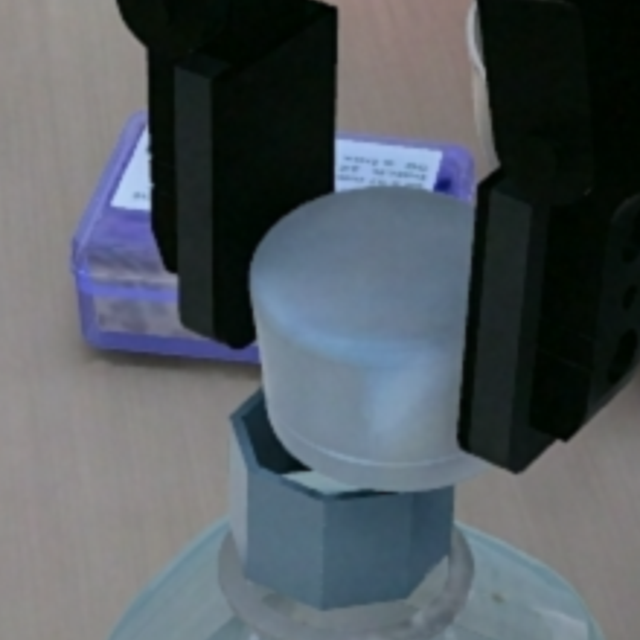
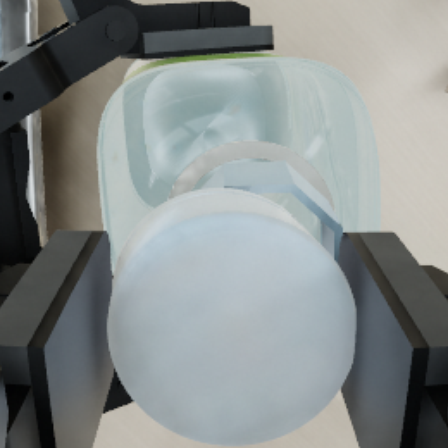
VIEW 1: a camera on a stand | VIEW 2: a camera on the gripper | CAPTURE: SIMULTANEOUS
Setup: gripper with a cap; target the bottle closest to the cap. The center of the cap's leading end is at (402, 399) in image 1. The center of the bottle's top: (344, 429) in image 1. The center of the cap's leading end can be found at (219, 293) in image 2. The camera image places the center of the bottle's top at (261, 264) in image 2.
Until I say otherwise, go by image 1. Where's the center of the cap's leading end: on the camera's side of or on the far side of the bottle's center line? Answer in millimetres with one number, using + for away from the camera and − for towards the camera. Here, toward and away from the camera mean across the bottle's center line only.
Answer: -1.5
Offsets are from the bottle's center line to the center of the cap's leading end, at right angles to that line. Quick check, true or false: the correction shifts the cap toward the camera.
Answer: False
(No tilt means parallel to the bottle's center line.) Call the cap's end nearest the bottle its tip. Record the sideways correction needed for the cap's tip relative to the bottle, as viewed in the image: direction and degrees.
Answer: Left, 3°
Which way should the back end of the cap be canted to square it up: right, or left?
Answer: It should be canted right.
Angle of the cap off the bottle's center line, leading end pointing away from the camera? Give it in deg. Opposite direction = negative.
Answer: 4
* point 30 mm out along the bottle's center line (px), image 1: (352, 222)
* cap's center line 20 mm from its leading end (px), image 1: (399, 268)
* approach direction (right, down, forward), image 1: [-0.05, 0.81, 0.59]
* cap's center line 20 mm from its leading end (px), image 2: (219, 341)
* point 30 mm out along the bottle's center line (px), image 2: (273, 352)
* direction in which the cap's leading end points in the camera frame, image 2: [-0.03, -0.15, 0.99]
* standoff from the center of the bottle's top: 6.1 mm
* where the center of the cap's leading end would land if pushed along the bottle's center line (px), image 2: (220, 278)
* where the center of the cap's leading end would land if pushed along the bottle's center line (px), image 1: (400, 439)
